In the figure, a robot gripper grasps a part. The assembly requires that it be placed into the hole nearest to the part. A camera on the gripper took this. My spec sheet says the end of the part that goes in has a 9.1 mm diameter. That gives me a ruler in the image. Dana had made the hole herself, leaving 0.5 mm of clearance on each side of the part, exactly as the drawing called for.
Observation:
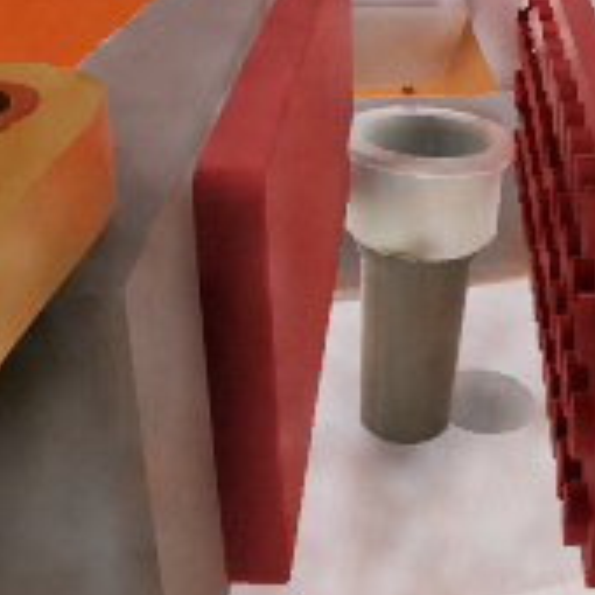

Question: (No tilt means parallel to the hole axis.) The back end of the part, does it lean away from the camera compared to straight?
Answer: Yes
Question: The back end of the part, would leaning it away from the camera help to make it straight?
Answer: No
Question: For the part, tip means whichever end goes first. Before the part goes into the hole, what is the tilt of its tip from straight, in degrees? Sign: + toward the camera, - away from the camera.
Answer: +7°
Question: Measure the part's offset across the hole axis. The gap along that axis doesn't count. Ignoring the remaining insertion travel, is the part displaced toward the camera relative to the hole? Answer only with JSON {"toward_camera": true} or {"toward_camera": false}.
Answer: {"toward_camera": true}
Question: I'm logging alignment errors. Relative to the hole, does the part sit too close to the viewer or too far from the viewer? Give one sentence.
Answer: It sits too close to the viewer.
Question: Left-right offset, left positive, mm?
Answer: 7 mm
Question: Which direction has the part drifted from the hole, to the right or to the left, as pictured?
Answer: It has drifted to the left.
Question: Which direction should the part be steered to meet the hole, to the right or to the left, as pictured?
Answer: It should be steered to the right.
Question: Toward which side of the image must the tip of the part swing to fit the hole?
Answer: Left
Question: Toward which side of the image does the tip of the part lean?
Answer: Right
